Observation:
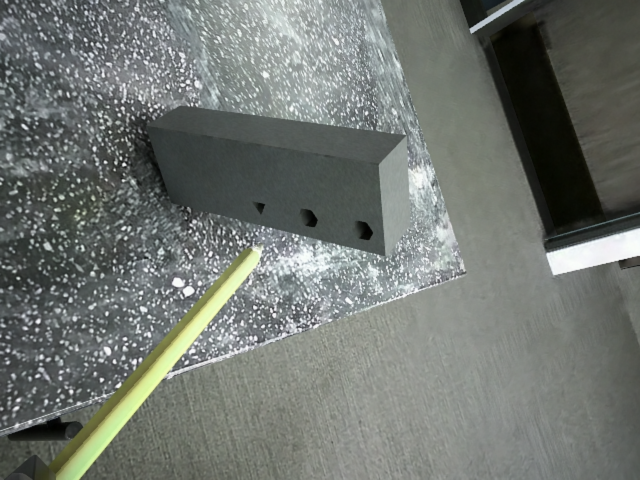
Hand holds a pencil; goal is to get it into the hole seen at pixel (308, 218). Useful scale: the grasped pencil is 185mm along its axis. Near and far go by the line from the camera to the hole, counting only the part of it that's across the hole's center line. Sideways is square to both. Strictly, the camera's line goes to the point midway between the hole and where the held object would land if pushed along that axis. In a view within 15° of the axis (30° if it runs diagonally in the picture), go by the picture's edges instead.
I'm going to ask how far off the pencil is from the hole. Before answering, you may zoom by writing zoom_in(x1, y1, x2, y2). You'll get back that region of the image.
zoom_in(200, 160, 340, 300)
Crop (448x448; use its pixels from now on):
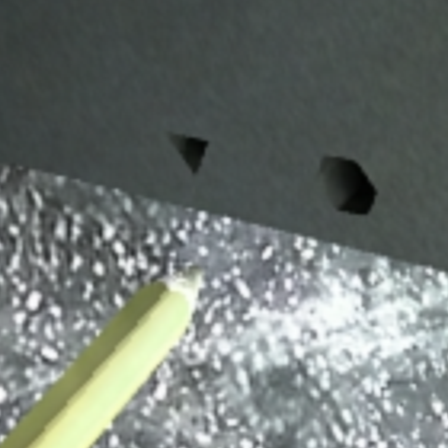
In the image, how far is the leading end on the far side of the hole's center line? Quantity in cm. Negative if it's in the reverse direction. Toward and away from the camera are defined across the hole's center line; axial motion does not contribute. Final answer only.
0.86
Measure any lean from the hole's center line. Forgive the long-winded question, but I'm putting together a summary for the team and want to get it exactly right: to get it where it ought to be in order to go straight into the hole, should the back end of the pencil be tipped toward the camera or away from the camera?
Away
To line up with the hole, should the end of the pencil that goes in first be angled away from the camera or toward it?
toward
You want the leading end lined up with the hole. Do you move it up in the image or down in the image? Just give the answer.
down
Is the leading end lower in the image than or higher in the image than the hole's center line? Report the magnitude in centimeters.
higher, 0.60 cm
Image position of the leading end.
(196, 270)
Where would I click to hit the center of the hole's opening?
(345, 185)
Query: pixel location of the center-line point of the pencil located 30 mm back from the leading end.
(96, 386)
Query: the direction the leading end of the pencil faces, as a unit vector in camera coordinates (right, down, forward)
[0.32, -0.46, 0.83]
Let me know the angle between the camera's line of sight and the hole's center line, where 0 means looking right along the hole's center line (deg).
48 degrees
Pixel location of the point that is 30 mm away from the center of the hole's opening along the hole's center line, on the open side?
(223, 308)
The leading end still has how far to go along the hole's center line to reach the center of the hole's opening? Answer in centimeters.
2.23 cm
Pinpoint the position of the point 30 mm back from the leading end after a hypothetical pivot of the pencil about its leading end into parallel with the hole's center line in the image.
(55, 406)
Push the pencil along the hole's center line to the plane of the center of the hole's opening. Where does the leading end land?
(287, 183)
